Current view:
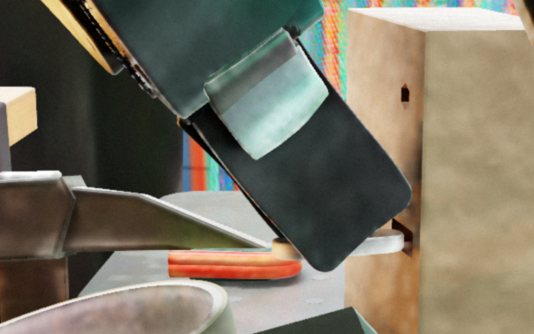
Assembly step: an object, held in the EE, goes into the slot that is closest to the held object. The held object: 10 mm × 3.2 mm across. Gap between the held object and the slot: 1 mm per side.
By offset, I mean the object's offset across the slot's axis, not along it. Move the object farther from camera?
Yes
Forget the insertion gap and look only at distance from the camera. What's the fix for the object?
Move it away from the camera.
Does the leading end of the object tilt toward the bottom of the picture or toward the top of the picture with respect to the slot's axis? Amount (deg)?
Up, 1°
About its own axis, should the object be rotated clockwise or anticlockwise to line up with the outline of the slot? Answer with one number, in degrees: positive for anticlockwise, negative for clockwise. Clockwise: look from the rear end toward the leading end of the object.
-7
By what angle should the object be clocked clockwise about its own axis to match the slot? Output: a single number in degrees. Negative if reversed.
7
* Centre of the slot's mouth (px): (401, 237)
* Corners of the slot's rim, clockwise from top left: (391, 216), (412, 232), (412, 259), (391, 242)
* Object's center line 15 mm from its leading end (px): (322, 245)
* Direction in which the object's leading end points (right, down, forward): [0.94, -0.08, 0.34]
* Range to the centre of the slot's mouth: 23.0 cm
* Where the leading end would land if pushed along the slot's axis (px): (411, 238)
